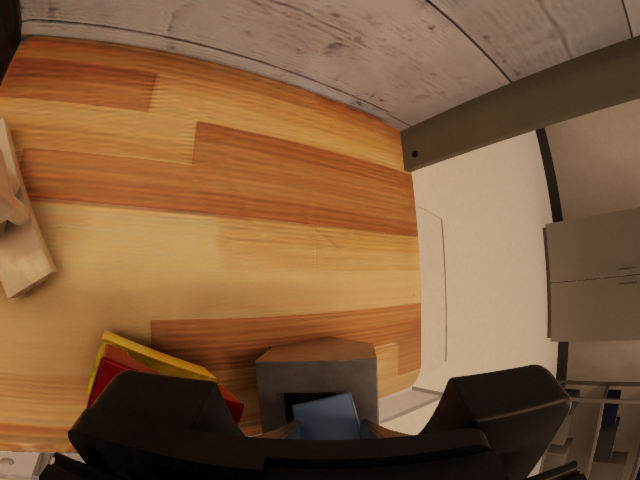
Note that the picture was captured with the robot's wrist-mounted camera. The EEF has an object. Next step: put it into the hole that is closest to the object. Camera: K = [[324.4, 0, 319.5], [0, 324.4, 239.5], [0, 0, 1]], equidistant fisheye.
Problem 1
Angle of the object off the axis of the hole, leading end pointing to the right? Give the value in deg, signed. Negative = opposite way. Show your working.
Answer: Leading end at (328, 422)
10 mm back along its center line: (328, 431)
If it were straight, that would be at (327, 431)
The difference has a component of 1.2 px to the right
At about 2.13 px/mm, that's 1.2 / 2.13 = 0.6 mm
Its tail end leans asin(0.6 / 10) = 3° that way, so its leading end points to the left
Answer: -3
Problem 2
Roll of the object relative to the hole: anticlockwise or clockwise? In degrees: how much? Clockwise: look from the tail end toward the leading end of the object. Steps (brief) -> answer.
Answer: Across its leading end, its midline runs from (300, 428) to (357, 415)
Matched to the hole, that would run from (299, 423) to (358, 420)
So it's rolled about 12° anticlockwise
Answer: 12° anticlockwise
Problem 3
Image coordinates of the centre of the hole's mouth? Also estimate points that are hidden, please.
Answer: (307, 418)
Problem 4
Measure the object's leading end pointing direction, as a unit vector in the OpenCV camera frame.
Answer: [0.05, 0.11, 0.99]
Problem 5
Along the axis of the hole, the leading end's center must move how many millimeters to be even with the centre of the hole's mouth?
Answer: 3.0 mm
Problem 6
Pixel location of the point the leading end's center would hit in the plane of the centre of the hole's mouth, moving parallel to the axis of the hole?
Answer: (329, 420)
